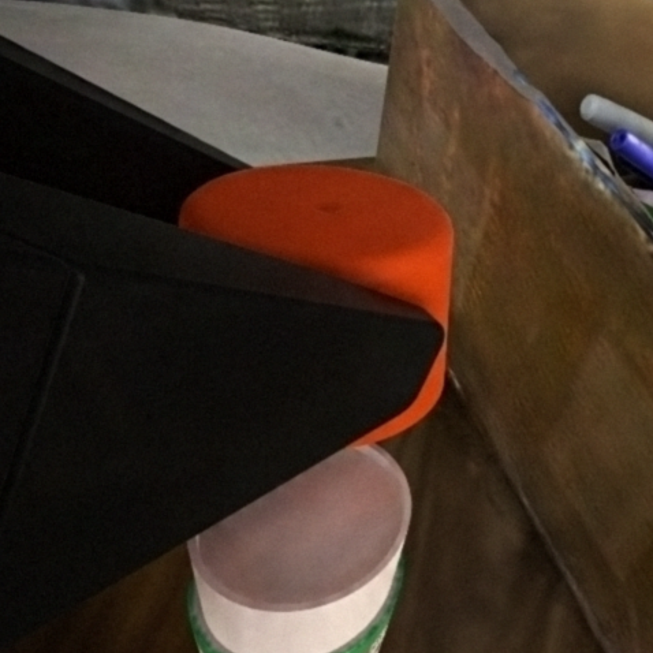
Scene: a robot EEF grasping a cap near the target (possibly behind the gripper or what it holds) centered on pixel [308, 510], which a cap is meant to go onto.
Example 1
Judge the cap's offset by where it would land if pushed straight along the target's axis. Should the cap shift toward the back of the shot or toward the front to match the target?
Toward the front
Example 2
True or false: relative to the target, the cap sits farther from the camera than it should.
True
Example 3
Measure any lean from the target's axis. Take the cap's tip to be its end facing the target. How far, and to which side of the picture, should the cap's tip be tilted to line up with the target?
5° to the left
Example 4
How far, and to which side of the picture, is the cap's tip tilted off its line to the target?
5° to the right
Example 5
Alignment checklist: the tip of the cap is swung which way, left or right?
right
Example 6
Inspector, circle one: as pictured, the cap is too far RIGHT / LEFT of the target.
Right
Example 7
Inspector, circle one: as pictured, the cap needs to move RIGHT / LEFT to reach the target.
Left
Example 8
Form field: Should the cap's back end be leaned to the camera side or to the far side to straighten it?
The back end should be leaned 15° to the camera side.
